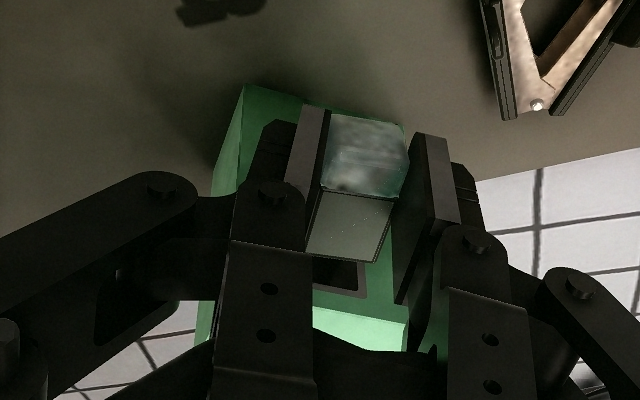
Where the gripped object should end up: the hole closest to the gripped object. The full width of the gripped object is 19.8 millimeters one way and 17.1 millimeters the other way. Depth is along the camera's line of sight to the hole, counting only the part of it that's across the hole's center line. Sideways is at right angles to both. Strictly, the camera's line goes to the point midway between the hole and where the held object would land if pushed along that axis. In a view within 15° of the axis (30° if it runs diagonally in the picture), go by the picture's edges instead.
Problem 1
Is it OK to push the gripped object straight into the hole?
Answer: No. Swing the gripped object's tail end 9° right and 4° closer to the camera, pivoting on its leading end. Shift the gripped object 2 mm left and 2 mm closer to the camera. Then guide it straight in.

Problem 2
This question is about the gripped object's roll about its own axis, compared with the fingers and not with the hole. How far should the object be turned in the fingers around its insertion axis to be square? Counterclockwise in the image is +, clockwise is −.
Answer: -9°

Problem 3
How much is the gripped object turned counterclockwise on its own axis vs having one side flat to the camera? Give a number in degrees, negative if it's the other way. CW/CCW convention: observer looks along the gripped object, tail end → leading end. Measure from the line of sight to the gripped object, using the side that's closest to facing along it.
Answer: +16

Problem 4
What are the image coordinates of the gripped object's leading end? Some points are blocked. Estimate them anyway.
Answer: [334, 238]

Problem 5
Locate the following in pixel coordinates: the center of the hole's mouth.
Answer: [316, 253]

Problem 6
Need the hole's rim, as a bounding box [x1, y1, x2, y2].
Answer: [274, 216, 358, 291]

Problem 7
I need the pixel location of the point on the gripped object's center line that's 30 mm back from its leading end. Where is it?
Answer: [366, 142]

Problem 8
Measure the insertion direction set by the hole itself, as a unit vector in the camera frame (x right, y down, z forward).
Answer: [-0.34, 0.66, 0.67]

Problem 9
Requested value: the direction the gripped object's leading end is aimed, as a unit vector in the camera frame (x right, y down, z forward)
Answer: [-0.23, 0.76, 0.61]

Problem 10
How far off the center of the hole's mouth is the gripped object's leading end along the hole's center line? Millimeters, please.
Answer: 6 mm

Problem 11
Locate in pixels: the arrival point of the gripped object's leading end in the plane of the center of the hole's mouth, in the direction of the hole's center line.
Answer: [326, 252]
